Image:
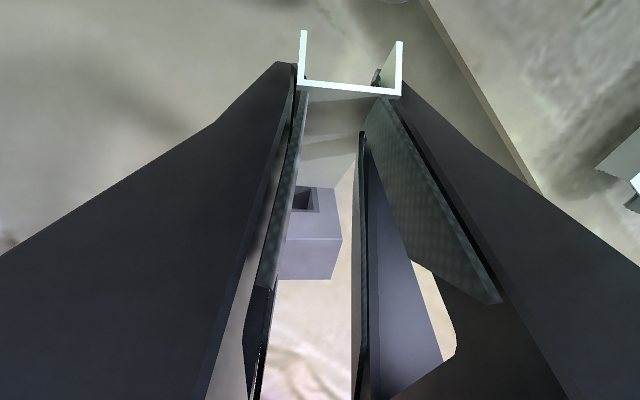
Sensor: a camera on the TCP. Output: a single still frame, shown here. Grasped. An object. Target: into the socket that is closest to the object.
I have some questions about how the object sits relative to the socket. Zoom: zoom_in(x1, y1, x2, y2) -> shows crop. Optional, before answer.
zoom_in(170, 10, 520, 360)
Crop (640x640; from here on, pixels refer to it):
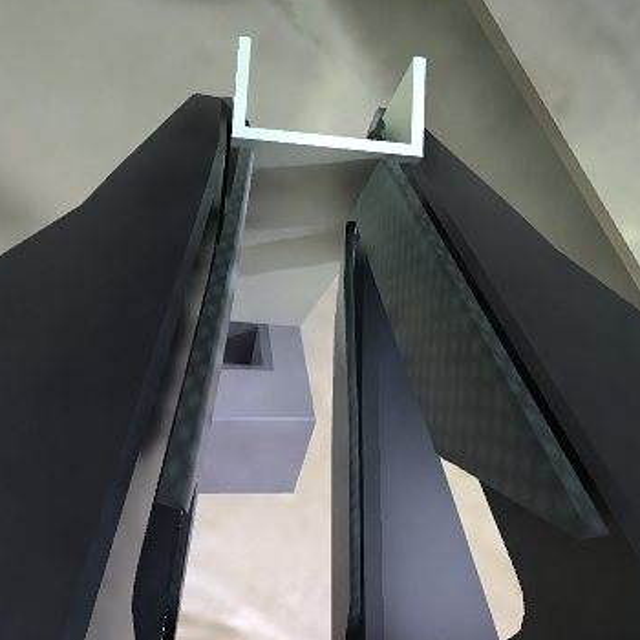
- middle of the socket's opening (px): [216, 343]
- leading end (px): [258, 299]
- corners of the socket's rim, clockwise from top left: [171, 321], [258, 324], [262, 365], [171, 363]
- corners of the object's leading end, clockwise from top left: [217, 272], [302, 279], [300, 326], [213, 319]
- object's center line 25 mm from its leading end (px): [272, 261]
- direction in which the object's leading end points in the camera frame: [-0.10, 0.16, 0.98]
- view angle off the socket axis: 43°
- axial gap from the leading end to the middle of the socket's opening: 19 mm
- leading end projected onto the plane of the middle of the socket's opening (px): [246, 366]
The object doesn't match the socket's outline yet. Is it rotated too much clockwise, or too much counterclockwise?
It's rotated too much clockwise.
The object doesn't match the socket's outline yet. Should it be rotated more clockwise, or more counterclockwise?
It should be rotated more counterclockwise.
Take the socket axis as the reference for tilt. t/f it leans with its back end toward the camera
true
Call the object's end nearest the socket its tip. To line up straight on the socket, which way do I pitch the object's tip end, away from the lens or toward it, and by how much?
Toward the lens, 33°
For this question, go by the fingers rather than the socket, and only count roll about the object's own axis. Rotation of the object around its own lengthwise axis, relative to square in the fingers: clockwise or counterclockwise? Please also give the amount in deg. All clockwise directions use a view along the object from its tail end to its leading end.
counterclockwise, 2°
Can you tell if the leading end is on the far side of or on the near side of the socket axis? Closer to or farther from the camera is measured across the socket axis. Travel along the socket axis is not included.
near side
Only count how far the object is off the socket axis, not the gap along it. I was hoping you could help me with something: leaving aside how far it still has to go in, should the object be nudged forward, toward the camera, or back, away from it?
back
